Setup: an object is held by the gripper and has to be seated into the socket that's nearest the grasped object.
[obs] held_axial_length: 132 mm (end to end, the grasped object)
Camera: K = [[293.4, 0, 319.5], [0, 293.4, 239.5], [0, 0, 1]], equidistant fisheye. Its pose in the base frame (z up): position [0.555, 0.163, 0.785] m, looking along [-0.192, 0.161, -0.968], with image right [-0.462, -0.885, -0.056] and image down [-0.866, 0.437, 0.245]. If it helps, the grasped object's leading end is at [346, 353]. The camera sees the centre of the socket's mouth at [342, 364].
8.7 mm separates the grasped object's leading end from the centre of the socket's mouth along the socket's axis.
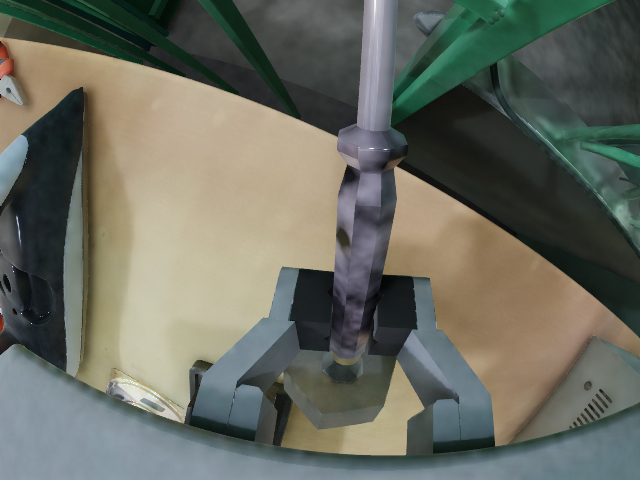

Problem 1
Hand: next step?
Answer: Tilt the object's rear end 3 degrees to the right and 5 degrees further from the camera, pivoting on its leading end. Then guide it straight in.

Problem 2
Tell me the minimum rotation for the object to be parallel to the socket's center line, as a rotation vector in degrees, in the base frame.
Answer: [3, 2, -4]

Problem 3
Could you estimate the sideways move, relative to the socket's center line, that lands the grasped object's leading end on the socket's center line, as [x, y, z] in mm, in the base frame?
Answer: [0.1, -0.3, -0.6]

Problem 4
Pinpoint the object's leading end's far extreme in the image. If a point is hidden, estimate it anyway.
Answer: [349, 341]

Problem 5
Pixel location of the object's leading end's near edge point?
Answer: [342, 366]

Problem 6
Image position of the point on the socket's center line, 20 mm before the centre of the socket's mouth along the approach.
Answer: [351, 332]

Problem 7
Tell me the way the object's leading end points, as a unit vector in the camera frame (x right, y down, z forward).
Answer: [0.00, 0.78, 0.63]

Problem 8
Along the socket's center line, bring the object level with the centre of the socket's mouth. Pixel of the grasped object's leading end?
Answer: [342, 366]
